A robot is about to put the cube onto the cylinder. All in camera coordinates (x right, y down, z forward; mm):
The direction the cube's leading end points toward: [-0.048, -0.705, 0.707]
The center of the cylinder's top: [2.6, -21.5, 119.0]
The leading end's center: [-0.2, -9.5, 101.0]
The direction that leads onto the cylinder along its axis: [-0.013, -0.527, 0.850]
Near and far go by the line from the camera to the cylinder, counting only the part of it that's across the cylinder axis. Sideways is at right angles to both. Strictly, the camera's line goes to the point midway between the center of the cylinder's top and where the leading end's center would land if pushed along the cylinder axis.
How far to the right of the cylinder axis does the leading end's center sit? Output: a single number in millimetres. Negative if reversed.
-3

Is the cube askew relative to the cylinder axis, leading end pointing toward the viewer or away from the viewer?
Toward

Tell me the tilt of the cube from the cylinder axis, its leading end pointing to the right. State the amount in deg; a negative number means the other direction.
-1
